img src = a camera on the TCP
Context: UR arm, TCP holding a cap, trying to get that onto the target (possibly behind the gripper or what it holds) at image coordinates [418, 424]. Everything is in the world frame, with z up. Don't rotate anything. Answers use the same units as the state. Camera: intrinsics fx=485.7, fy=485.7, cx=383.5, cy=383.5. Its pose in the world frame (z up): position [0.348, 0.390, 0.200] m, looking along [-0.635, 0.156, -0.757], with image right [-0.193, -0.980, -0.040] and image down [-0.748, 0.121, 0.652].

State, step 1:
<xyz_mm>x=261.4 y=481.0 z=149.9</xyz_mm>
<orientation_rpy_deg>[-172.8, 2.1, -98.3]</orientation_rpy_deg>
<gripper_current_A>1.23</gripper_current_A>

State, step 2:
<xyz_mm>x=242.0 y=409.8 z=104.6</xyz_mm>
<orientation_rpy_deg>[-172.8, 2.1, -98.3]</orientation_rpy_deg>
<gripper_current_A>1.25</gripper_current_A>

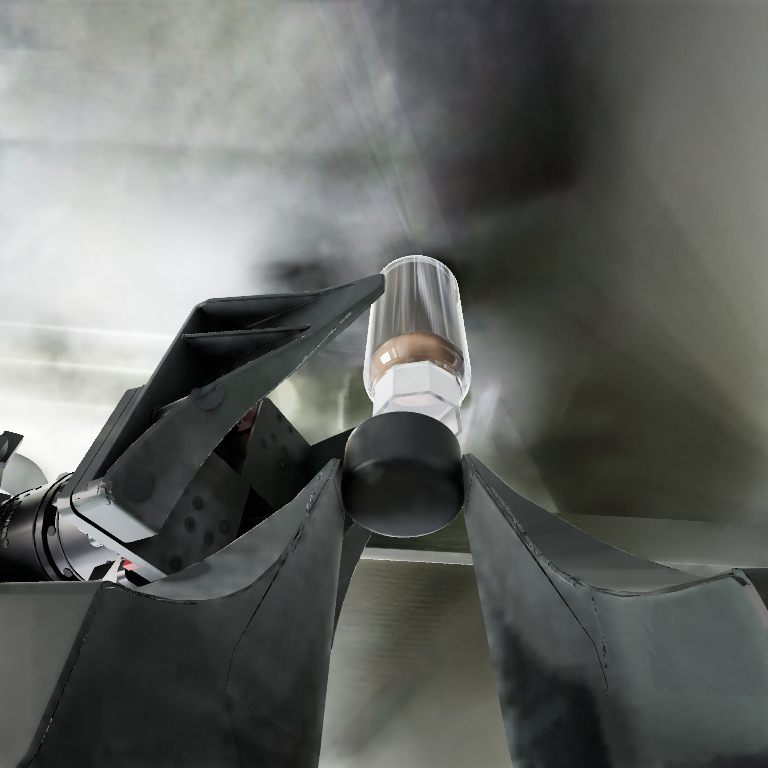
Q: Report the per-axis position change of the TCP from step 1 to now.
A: x=-19.4 y=-71.2 z=-45.3
